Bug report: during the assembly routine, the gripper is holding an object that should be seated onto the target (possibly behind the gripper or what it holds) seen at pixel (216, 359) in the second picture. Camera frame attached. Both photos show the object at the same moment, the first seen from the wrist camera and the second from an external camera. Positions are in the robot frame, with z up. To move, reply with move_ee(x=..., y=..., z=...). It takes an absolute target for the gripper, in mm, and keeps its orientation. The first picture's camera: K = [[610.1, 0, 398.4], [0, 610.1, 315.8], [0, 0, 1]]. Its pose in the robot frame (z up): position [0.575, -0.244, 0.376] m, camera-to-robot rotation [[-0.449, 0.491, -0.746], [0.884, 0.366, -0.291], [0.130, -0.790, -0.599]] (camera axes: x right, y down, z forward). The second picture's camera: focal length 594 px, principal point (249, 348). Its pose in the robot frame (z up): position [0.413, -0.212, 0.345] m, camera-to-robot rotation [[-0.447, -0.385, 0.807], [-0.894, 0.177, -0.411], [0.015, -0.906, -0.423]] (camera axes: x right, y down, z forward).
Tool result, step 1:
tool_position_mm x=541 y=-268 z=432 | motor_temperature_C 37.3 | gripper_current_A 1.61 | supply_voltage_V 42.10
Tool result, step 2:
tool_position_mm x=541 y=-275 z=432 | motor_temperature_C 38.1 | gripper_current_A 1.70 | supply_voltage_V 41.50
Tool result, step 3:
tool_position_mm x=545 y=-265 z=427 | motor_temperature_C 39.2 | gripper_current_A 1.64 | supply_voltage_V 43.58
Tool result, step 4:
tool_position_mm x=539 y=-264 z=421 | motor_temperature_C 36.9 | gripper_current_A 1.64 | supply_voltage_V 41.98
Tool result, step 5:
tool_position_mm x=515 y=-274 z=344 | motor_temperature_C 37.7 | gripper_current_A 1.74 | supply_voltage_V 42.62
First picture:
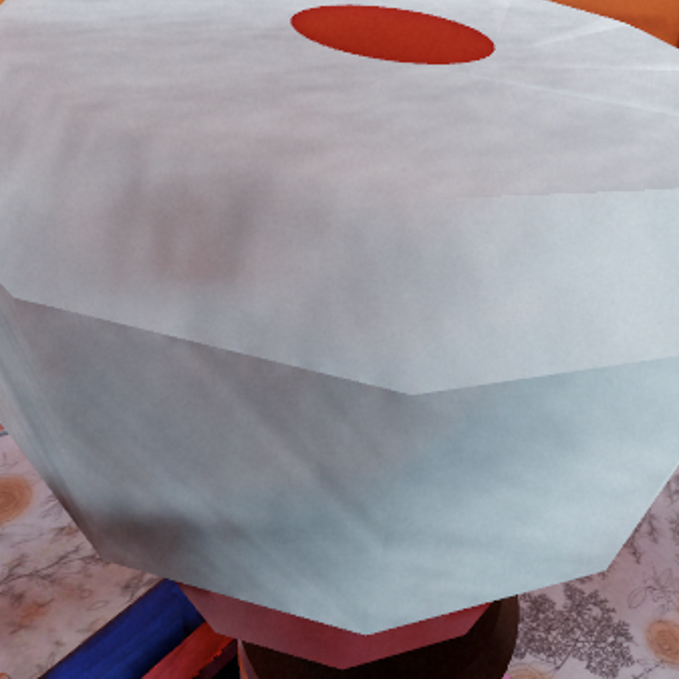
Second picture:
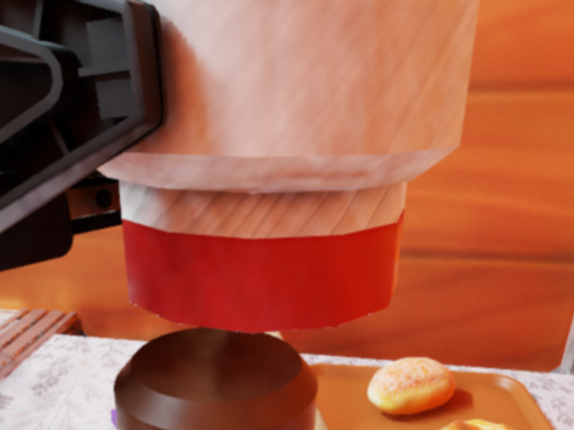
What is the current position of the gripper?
x=515 y=-274 z=344
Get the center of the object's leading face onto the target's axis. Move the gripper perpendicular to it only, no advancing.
move_ee(x=517, y=-264, z=344)
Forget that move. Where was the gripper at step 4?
x=539 y=-264 z=421
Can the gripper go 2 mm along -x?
move_ee(x=513, y=-274, z=344)
